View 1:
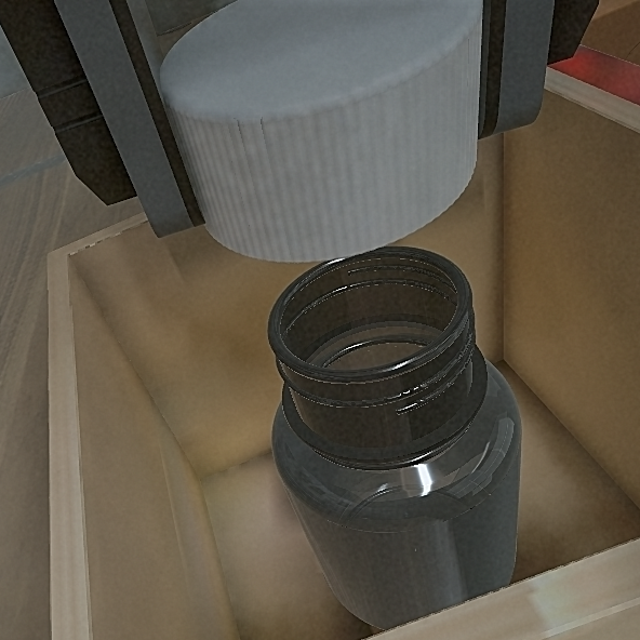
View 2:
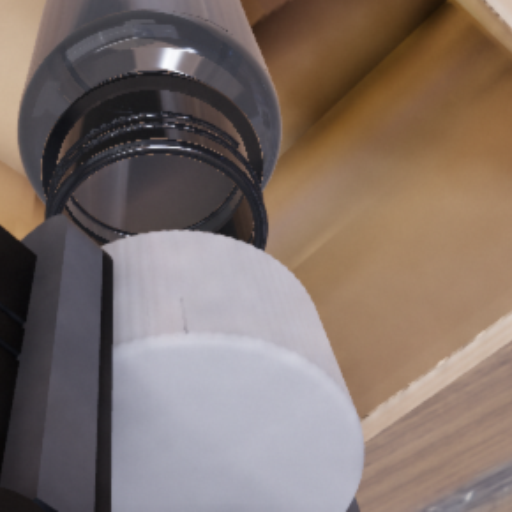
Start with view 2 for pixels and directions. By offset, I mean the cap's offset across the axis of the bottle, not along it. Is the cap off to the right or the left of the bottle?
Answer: It's off to the right.
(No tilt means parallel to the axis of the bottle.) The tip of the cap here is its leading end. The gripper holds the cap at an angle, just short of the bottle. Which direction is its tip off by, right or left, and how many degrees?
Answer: Left, 2 degrees
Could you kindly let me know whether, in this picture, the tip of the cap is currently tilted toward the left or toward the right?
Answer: The tip is tilted toward the left.
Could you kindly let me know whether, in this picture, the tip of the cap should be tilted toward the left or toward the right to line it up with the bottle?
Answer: The tip should be tilted toward the right.
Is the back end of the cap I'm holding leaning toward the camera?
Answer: Yes.
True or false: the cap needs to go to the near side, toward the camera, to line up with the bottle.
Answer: True
